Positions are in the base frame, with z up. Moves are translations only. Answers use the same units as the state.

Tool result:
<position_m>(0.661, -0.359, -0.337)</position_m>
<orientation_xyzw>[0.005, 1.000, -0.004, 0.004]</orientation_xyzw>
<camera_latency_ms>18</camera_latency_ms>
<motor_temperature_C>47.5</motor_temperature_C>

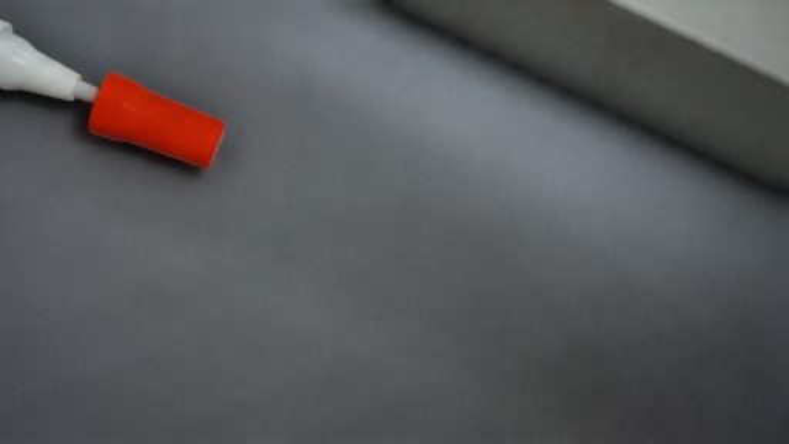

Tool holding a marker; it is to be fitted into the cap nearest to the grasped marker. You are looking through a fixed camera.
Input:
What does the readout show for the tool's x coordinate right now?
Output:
0.661 m
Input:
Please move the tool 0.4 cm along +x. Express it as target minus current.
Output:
(0.004, 0.000, 0.000)
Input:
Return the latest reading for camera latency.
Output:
18 ms
